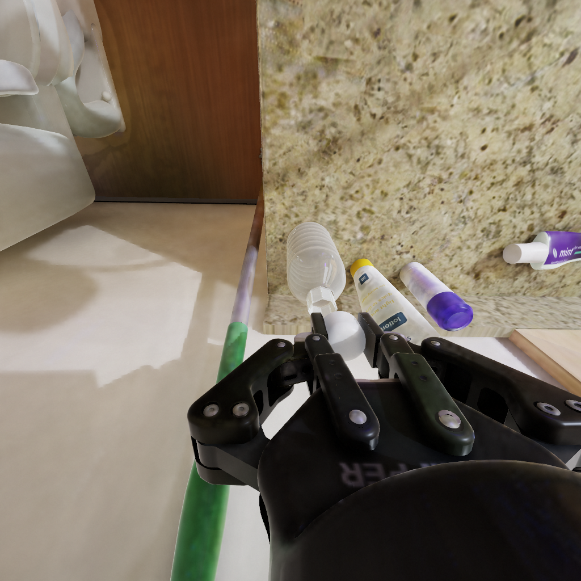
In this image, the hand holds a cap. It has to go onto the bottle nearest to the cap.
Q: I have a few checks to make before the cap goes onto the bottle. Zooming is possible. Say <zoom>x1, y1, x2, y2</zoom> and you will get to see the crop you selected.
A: <zoom>290, 270, 400, 380</zoom>
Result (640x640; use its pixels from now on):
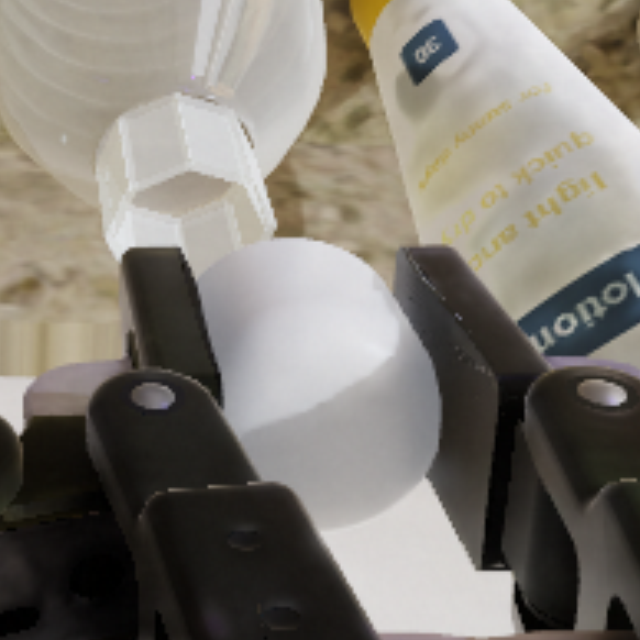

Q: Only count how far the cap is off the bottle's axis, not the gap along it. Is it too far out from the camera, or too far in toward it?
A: Too far out from the camera, 3.1 mm.

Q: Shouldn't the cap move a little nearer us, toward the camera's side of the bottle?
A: Yes

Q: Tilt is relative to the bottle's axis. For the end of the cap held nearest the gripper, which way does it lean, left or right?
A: right

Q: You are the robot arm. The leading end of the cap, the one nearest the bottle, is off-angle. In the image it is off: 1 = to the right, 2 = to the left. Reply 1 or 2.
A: 2

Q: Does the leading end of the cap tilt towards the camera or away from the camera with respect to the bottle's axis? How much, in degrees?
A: Away, 15°

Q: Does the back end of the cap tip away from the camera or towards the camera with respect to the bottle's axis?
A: Towards

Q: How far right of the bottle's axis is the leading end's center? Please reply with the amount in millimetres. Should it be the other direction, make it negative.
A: 8.5

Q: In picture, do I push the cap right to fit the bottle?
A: No

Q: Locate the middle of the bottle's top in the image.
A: [190, 232]

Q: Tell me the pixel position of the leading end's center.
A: [285, 346]

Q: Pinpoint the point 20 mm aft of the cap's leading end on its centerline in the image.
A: [319, 423]

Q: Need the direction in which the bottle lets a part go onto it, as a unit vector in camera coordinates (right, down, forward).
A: [0.00, -0.51, 0.86]

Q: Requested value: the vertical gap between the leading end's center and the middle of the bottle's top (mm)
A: 22.9 mm

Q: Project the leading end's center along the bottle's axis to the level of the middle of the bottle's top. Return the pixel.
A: [255, 237]
